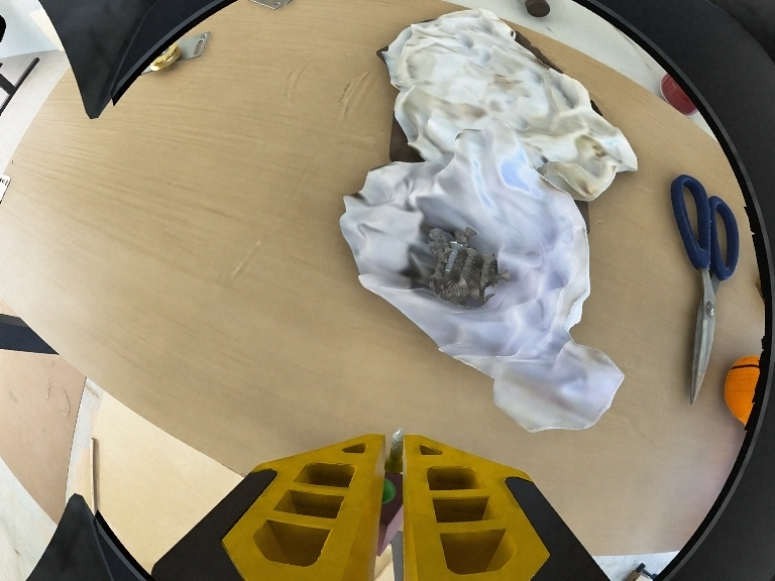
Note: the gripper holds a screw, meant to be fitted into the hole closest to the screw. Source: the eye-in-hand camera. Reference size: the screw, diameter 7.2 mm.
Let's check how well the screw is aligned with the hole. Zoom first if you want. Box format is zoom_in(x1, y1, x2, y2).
zoom_in(320, 400, 470, 550)
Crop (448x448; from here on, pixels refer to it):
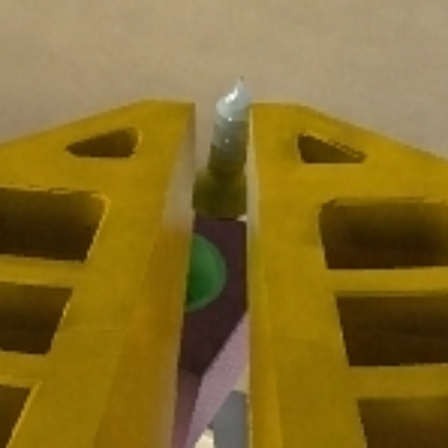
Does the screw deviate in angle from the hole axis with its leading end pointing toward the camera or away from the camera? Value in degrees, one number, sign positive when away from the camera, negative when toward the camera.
1
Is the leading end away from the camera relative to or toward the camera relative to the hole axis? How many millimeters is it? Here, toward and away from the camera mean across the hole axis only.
toward, 3.0 mm
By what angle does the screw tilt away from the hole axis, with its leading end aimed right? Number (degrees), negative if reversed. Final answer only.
1
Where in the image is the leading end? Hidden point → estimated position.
[219, 198]
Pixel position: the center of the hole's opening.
[168, 268]
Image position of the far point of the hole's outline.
[176, 233]
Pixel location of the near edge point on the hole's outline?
[160, 305]
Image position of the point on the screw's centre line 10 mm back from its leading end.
[232, 127]
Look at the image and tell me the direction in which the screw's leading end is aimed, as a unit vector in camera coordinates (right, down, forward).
[-0.11, 0.94, 0.32]
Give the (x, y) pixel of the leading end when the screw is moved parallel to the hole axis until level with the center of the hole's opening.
[199, 294]
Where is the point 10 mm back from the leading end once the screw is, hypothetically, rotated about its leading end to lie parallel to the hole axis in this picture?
[234, 126]
